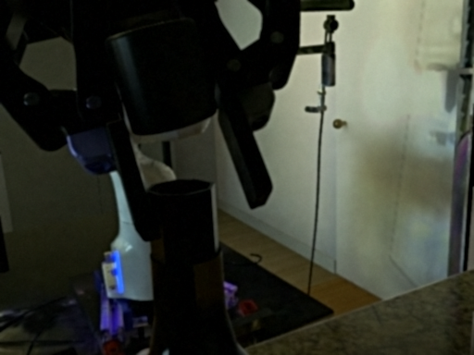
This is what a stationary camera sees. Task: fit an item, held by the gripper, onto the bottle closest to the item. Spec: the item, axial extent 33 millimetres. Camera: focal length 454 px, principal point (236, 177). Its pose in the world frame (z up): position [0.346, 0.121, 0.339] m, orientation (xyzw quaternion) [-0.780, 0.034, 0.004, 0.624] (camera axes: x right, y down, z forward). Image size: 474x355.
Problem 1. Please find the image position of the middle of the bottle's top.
(180, 186)
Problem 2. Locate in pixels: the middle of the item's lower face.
(176, 123)
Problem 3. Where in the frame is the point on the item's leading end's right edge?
(218, 112)
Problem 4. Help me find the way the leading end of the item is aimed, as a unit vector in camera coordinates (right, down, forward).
[0.23, 0.93, 0.30]
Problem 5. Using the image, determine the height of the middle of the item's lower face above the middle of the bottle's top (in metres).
0.023
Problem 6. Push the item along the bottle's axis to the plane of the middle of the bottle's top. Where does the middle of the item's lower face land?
(180, 186)
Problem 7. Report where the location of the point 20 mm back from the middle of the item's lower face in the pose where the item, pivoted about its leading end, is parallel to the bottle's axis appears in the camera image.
(171, 65)
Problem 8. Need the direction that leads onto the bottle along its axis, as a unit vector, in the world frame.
[0.00, 0.00, -1.00]
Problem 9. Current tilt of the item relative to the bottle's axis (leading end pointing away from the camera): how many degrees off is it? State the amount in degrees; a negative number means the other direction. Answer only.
3
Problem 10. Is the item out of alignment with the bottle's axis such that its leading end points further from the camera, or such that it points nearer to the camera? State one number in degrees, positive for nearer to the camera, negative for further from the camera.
-3
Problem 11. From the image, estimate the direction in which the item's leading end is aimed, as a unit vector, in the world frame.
[0.19, 0.08, -0.98]
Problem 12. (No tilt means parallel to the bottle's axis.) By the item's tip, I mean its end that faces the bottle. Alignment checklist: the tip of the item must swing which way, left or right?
left
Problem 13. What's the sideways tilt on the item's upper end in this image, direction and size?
Left, 11°
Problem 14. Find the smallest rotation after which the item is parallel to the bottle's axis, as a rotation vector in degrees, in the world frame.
[-4, 11, 0]
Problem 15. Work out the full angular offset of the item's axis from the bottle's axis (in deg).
12
